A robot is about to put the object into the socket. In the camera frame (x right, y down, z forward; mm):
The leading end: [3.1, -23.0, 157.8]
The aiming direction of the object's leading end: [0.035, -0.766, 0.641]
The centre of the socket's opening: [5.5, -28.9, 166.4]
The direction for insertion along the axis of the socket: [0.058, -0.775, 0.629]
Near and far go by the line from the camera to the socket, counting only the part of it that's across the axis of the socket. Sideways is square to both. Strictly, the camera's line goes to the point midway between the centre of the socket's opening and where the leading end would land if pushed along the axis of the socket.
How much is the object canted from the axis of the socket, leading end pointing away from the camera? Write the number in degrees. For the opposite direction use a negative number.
+1

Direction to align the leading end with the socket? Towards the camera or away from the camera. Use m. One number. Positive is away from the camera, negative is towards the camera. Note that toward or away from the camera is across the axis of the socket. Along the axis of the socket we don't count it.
+0.0029

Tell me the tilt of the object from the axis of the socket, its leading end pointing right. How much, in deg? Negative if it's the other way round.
-1

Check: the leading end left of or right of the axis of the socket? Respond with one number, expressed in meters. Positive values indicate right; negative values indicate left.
-0.0018
